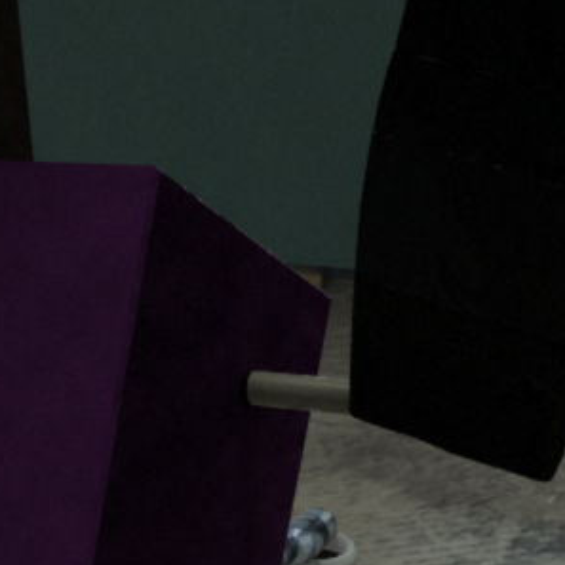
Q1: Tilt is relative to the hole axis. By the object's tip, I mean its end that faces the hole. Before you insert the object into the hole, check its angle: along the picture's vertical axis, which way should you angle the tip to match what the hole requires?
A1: Up
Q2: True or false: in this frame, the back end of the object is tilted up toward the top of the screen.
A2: True
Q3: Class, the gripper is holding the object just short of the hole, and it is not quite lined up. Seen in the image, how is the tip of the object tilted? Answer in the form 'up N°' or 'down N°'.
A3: down 3°
